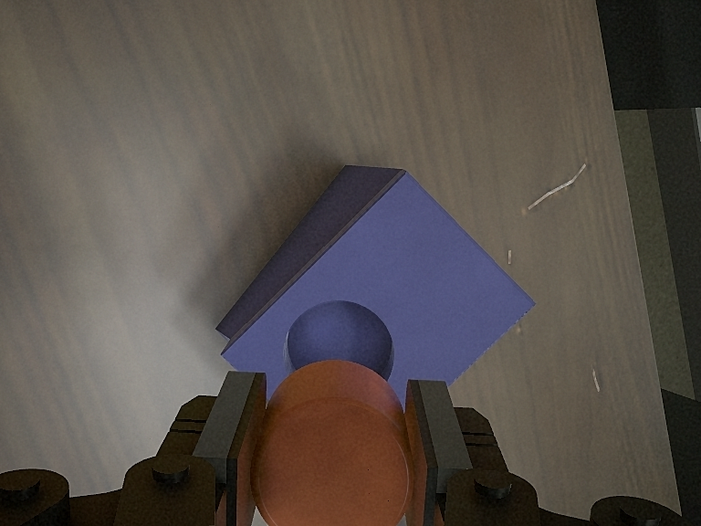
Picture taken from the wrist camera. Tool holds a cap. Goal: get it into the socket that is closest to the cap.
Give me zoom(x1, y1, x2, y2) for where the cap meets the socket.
zoom(50, 146, 430, 526)
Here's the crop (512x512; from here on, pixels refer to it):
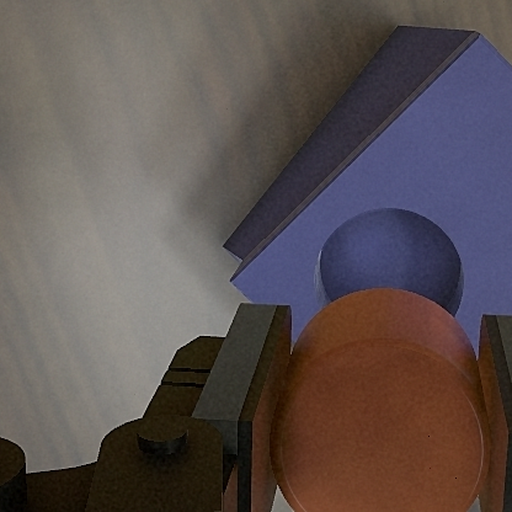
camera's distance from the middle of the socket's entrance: 24.6 cm
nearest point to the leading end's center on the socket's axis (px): [376, 425]
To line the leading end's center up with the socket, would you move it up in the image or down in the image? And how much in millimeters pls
down, 6.7 mm
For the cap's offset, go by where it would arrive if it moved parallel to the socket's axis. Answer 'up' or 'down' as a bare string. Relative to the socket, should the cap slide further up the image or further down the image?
down
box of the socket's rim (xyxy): [314, 207, 463, 354]
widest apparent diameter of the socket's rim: 150 px
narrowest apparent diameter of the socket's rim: 145 px
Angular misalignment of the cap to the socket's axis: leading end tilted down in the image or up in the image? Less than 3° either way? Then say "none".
none
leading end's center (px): [383, 380]
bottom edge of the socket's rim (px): [389, 354]
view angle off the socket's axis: 14.1°
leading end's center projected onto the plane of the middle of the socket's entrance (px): [393, 251]
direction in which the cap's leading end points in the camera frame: [0.00, -0.15, 0.99]
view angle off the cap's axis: 19.7°
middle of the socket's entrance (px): [388, 281]
